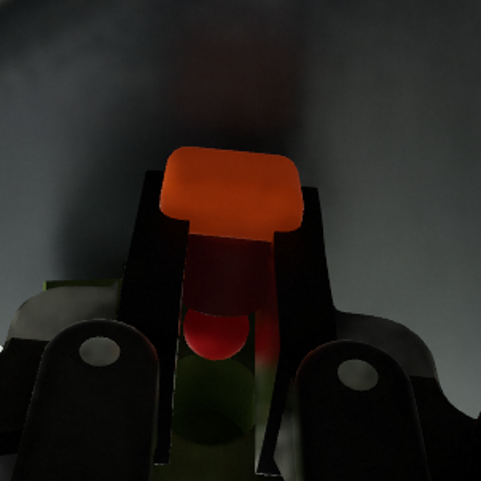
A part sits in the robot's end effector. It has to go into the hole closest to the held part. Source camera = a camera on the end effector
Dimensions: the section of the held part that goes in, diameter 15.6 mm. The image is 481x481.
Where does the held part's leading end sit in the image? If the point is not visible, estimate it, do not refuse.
[213, 354]

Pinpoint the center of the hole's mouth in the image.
[208, 397]

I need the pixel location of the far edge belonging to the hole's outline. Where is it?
[214, 353]

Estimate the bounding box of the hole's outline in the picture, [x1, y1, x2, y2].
[155, 353, 262, 445]

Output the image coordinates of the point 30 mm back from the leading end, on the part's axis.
[234, 172]

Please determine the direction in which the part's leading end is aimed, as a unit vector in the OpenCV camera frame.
[-0.05, 0.86, 0.51]

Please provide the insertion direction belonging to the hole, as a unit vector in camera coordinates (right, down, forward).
[0.00, 0.61, 0.79]

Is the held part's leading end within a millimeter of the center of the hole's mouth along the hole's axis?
No

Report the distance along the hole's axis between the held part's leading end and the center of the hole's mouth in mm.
8.2 mm

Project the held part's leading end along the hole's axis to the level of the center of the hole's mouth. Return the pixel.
[209, 382]

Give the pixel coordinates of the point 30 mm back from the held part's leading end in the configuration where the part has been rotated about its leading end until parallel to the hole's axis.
[229, 222]

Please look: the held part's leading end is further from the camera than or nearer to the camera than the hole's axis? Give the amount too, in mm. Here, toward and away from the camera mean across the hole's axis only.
Further, 2.9 mm

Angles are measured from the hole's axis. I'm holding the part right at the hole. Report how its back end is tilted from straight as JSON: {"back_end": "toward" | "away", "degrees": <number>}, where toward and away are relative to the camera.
{"back_end": "away", "degrees": 22}

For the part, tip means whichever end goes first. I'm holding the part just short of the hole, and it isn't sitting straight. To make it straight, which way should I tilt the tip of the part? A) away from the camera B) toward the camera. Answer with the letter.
A
